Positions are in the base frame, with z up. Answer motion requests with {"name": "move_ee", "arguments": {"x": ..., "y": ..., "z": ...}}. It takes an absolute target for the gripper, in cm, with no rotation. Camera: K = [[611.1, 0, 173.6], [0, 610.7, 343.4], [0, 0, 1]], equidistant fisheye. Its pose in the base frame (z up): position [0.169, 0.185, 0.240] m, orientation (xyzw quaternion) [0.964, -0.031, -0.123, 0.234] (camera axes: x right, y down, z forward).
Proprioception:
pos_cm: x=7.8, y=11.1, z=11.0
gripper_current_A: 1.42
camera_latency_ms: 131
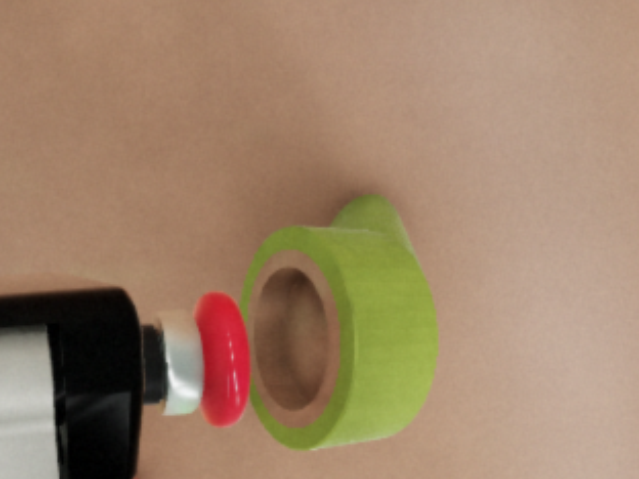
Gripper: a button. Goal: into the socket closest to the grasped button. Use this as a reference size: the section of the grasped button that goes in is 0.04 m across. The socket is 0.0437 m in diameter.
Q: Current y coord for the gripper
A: 11.1
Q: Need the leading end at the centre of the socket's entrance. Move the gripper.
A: {"name": "move_ee", "arguments": {"x": 9.3, "y": 11.3, "z": 10.1}}
